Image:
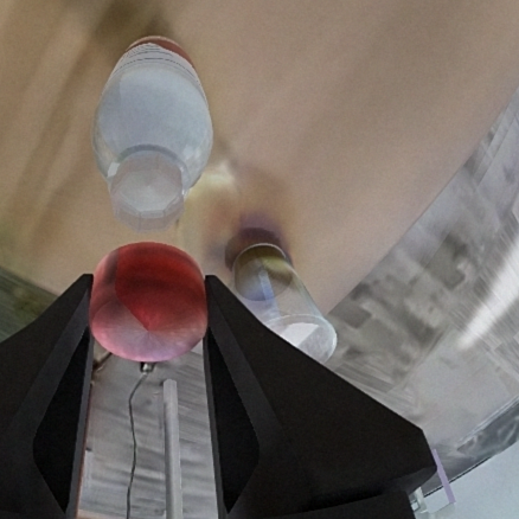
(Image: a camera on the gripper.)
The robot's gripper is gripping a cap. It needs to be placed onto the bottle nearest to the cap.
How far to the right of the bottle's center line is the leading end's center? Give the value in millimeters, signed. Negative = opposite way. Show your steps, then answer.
Leading end at [149, 284], bottle at [147, 203]
Gap along the axis ≈ 34.6 mm
Pushed straight on, it lands at [151, 219]
Its miss has a component of 4.9 px to the right
Scale that way ≈ 2.82 px/mm
Offset = 4.9 / 2.82 = 1.7 mm
Final answer: 1.7
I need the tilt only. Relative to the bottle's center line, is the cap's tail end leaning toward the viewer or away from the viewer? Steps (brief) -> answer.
Leading end at [149, 284]
10 mm back along its center line: [148, 310]
If it were straight, that would be at [148, 309]
The difference has a component of 1.5 px away from the viewer
At about 2.54 px/mm, that's 1.5 / 2.54 = 0.6 mm
Its tail end leans asin(0.6 / 10) = 3° that way, so its leading end points toward the viewer
Final answer: Away
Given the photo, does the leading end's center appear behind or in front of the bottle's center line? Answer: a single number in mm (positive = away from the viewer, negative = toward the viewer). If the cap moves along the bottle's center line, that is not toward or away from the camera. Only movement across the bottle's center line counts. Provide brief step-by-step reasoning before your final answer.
Leading end at [149, 284], bottle at [147, 203]
Gap along the axis ≈ 34.6 mm
Pushed straight on, it lands at [151, 219]
Its miss has a component of 16.7 px away from the viewer
Scale that way ≈ 2.39 px/mm
Offset = 16.7 / 2.39 = 7.0 mm
Final answer: 7.0
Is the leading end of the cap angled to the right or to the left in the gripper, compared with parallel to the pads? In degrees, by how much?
1 deg left
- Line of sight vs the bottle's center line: 31 deg
